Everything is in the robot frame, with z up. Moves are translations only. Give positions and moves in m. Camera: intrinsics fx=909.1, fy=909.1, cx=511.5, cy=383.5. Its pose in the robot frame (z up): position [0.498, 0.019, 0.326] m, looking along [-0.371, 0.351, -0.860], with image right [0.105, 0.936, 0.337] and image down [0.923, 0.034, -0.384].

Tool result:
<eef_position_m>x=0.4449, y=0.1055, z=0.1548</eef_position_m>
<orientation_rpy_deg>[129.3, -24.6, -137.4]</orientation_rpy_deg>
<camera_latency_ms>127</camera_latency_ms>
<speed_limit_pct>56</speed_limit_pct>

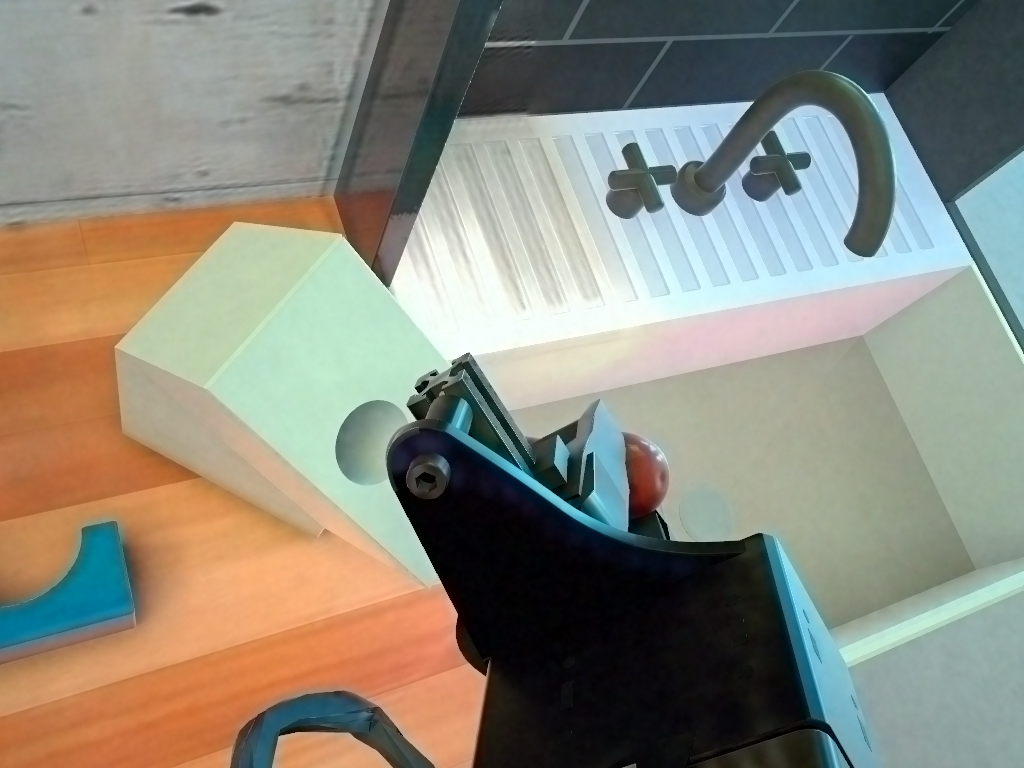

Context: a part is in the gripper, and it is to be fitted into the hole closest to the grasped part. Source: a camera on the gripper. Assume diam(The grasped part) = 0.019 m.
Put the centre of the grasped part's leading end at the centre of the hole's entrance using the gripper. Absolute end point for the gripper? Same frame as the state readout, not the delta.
x=0.4362, y=0.1011, z=0.1393
